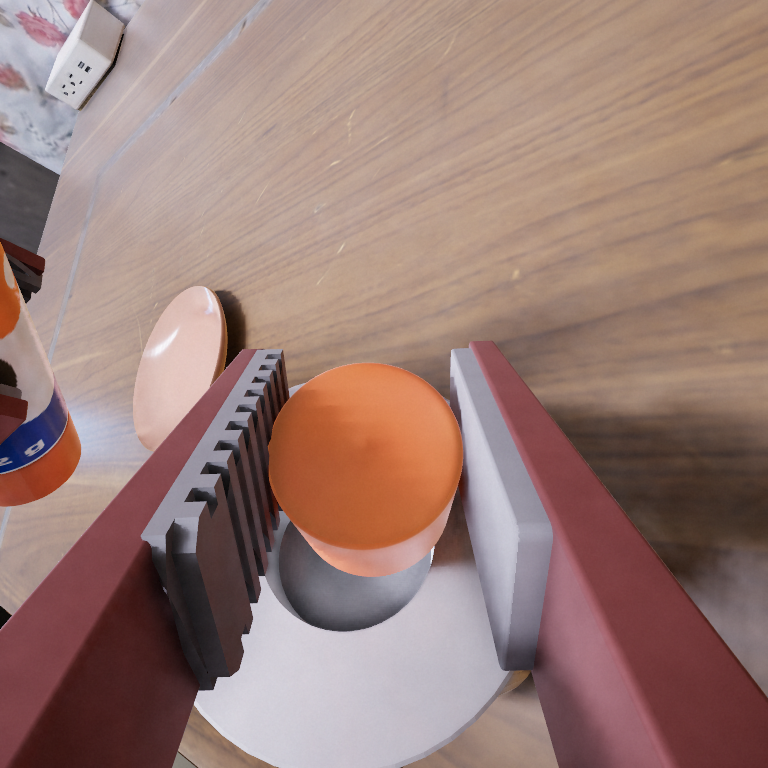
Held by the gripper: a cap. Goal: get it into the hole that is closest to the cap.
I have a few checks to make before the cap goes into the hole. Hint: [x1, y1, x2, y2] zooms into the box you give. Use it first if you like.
[180, 240, 640, 700]
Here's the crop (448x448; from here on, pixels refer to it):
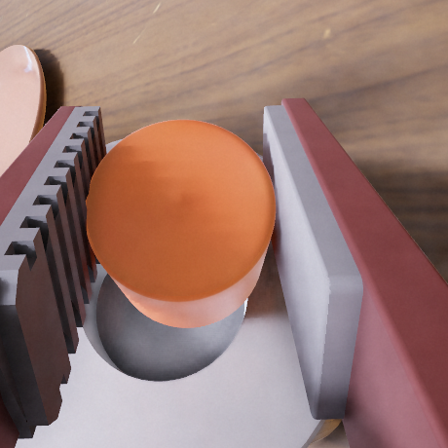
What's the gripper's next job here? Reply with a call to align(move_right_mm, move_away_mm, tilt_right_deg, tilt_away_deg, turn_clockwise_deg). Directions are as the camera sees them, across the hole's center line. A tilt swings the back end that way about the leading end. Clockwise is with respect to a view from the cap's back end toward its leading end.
align(-6.3, -3.9, 0, 3, 0)
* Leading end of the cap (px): (188,248)
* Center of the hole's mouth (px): (162,286)
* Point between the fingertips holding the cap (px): (184,156)
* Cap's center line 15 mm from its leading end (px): (183,221)
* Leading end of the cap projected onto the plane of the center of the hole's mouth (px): (189,256)
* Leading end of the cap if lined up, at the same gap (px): (160,279)
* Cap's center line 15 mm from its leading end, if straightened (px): (182,217)
